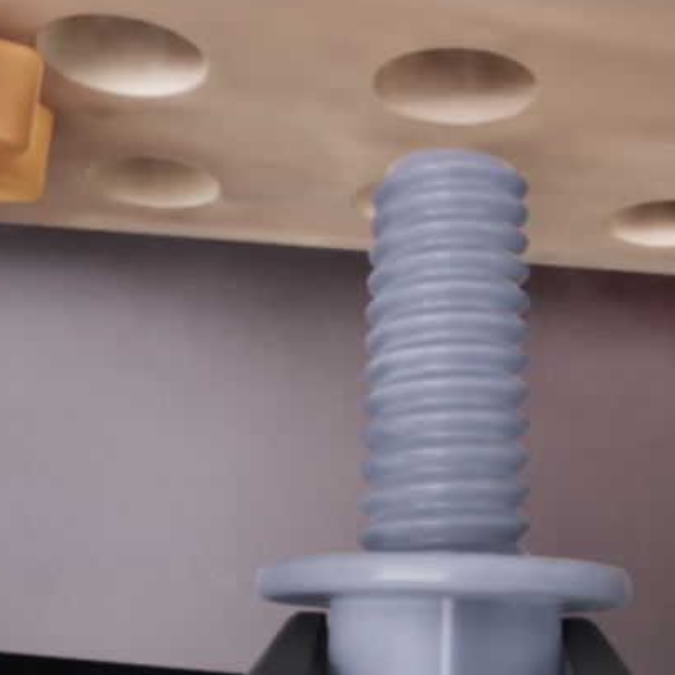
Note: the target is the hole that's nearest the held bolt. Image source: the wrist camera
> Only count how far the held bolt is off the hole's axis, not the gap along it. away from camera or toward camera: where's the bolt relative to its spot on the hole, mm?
toward camera, 1.7 mm
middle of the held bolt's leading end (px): (454, 173)
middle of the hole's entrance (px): (455, 87)
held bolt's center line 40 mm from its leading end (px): (448, 586)
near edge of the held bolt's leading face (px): (455, 143)
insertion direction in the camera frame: [0.03, -0.92, 0.38]
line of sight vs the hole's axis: 62°
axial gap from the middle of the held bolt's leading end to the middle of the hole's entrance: 10.7 mm
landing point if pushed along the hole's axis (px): (457, 80)
